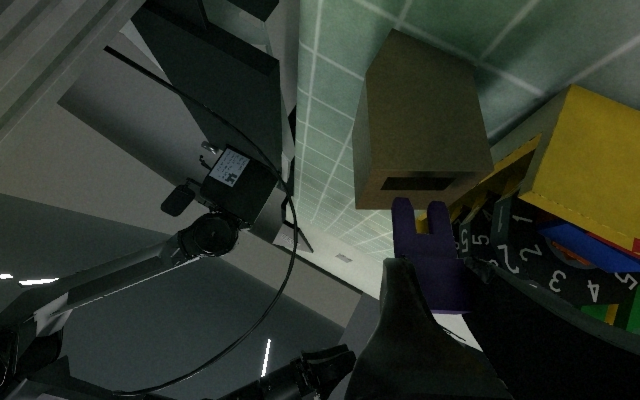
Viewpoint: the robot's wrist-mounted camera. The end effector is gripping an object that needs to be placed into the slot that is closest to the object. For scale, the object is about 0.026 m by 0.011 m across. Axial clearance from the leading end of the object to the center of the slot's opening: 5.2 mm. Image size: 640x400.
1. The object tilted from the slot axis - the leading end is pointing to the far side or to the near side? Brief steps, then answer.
If it were straight, the object would be seen about 71° from end-on
It's seen about 65° from end-on
Its rear end leans 71 - 65 = 6° to the near side, so its leading end points to the far side
Final answer: far side

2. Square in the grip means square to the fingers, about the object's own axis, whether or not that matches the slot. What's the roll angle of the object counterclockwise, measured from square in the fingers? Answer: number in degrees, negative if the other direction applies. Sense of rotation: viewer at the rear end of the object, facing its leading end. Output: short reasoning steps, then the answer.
Across its leading end, its midline runs from (393, 197) to (443, 202)
Square in the fingers, that would run from (392, 199) to (445, 201)
So it's rolled about 9° clockwise
Final answer: -9

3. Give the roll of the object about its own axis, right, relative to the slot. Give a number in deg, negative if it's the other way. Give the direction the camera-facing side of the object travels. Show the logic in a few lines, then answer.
Across its leading end, its midline runs from (393, 197) to (443, 202)
Matched to the slot, that would run from (392, 199) to (445, 201)
So it's rolled about 8° right
Final answer: 8

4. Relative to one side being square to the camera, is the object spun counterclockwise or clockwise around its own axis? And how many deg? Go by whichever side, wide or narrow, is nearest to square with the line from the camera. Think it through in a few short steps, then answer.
Across its leading end, its midline runs from (393, 197) to (443, 202)
Square to the camera, that would run from (391, 203) to (447, 196)
So it's rolled about 29° clockwise
Final answer: clockwise, 29°

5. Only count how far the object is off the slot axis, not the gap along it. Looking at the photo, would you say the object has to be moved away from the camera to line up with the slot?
No

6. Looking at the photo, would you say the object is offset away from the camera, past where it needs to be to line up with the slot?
Yes

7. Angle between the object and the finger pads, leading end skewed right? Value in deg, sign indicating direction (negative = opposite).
0
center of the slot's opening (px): (417, 184)
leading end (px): (418, 200)
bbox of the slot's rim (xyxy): [380, 177, 457, 190]
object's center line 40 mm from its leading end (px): (430, 292)
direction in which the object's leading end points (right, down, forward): [0.03, -0.90, 0.44]
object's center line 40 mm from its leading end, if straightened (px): (430, 293)
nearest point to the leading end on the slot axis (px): (418, 195)
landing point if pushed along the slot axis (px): (417, 189)
